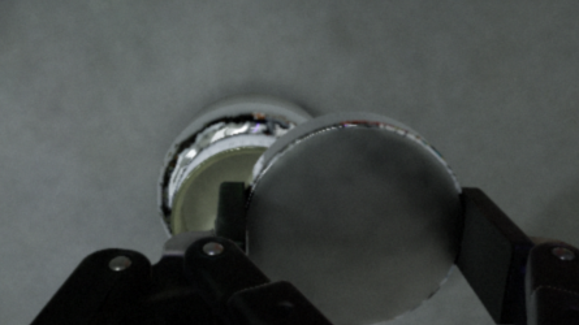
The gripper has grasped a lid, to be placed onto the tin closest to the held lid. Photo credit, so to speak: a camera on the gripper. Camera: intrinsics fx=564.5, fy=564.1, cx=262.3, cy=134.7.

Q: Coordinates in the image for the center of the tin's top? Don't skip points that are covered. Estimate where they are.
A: (251, 224)

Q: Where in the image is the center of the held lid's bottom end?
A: (347, 214)

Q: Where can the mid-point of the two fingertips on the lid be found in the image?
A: (345, 205)

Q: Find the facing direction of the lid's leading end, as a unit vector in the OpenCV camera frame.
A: [-0.02, -0.28, 0.96]

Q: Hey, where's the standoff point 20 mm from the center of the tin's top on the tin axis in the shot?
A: (251, 248)

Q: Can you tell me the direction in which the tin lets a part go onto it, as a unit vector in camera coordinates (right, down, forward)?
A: [-0.02, -0.26, 0.97]

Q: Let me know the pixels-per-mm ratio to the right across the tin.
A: 2.7

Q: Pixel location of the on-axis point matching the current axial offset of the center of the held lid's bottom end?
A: (251, 275)

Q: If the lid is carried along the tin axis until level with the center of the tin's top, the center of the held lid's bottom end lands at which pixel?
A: (330, 173)

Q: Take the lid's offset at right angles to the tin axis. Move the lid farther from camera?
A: Yes

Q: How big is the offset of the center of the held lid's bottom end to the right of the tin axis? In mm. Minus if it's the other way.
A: 32

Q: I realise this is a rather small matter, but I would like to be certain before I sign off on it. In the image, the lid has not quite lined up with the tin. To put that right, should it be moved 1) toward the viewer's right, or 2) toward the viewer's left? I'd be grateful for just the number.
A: 2

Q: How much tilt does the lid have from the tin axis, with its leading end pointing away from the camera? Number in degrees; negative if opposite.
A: -1
